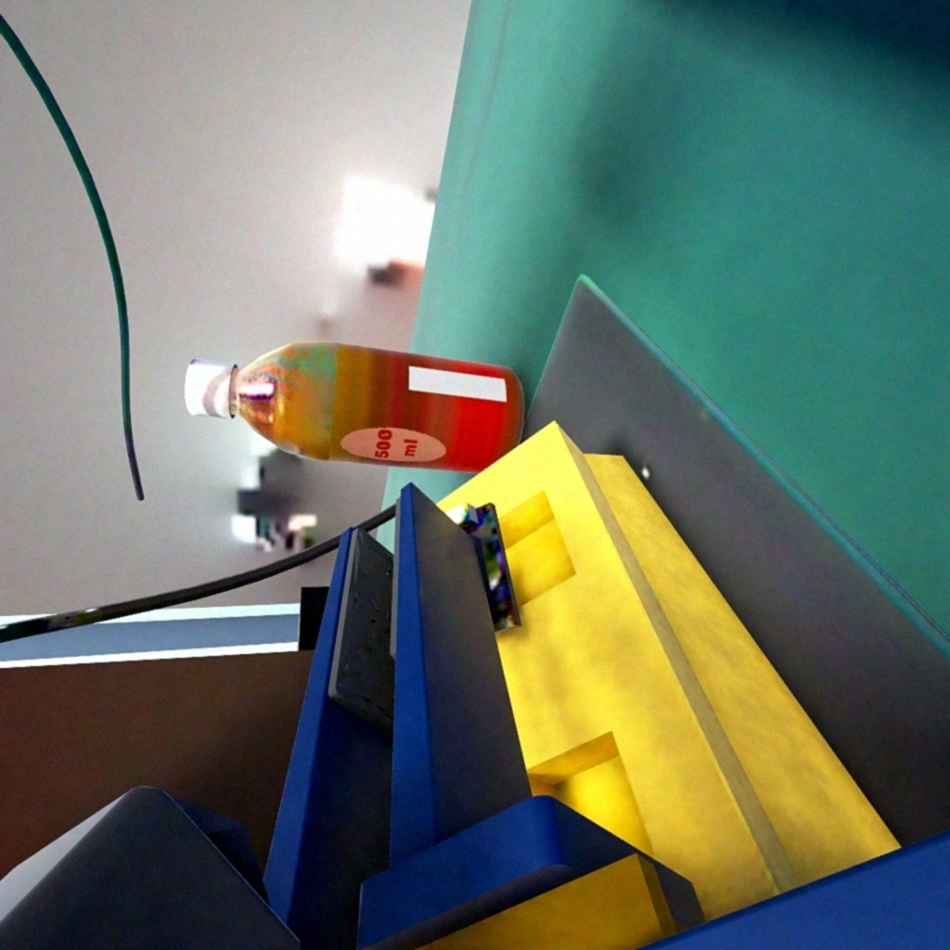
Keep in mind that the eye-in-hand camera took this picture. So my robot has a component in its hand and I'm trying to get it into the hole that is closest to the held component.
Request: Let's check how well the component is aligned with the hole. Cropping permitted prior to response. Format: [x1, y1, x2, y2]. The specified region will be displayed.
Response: [240, 430, 670, 860]
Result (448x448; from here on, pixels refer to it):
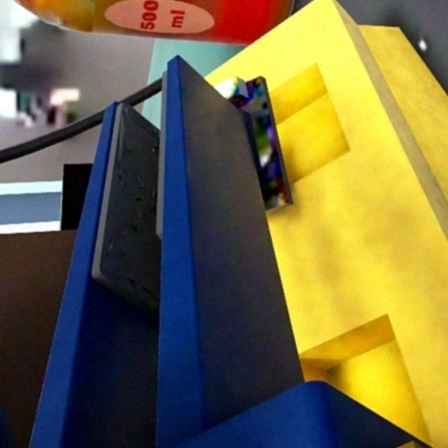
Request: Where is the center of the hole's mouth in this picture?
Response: (283, 132)
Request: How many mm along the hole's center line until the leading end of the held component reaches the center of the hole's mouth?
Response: 18 mm
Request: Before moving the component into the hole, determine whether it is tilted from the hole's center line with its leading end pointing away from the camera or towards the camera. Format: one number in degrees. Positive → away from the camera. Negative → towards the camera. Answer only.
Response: 16.6
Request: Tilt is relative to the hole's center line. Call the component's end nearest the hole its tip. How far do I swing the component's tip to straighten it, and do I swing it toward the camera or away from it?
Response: 16.6°, toward the camera
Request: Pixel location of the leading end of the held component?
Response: (223, 157)
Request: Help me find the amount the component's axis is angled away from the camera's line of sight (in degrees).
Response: 34.5°
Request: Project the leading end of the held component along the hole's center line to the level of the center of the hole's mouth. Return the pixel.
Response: (259, 181)
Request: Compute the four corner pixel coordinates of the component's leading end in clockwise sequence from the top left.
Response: (166, 120), (265, 78), (293, 204), (180, 239)
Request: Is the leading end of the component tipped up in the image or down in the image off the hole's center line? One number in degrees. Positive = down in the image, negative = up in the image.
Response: -7.8
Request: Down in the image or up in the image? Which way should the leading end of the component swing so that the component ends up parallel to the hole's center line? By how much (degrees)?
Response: Down, 7.8°
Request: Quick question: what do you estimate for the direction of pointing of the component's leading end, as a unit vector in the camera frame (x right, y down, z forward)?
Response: [0.51, 0.33, 0.79]
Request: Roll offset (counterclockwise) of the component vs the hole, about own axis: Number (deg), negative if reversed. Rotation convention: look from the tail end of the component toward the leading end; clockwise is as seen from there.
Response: -10.5
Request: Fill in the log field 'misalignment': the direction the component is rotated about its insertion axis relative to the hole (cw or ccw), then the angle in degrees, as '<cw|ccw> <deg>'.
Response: cw 10.5
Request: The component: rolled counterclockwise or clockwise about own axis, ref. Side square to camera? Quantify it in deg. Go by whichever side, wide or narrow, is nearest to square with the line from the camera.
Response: Counterclockwise, 31.6°
